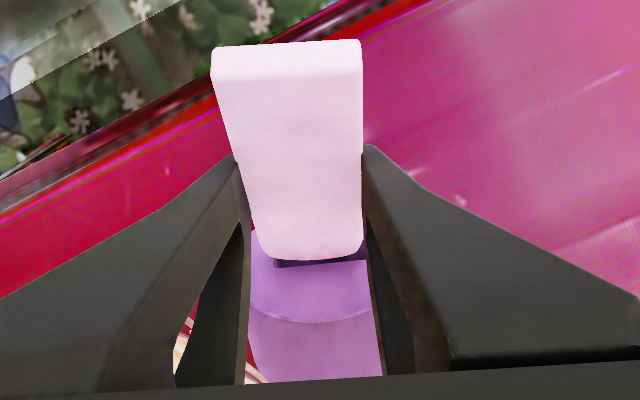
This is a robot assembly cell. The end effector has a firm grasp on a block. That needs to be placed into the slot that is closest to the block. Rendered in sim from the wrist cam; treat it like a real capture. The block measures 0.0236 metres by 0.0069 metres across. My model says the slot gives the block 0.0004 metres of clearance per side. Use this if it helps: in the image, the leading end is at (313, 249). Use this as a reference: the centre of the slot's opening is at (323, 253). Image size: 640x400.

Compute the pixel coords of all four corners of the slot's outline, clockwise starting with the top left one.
(274, 248), (373, 238), (375, 258), (272, 268)

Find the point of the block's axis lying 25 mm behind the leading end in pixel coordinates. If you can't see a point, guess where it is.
(305, 195)

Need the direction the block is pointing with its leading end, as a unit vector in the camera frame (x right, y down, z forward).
[0.06, 0.51, 0.86]

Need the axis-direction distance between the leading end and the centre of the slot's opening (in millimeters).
1

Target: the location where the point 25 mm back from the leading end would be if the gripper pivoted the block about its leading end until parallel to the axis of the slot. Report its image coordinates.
(298, 160)

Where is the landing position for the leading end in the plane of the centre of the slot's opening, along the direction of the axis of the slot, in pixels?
(314, 253)

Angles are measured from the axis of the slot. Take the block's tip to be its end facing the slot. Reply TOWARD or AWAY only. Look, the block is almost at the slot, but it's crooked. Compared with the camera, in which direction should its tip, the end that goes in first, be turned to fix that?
TOWARD

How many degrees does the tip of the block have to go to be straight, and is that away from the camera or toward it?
25°, toward the camera

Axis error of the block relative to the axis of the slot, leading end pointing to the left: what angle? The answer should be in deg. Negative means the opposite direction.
1

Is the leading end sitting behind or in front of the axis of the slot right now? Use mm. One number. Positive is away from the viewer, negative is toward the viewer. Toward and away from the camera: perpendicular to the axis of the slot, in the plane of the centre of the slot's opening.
1

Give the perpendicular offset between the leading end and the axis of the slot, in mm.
2
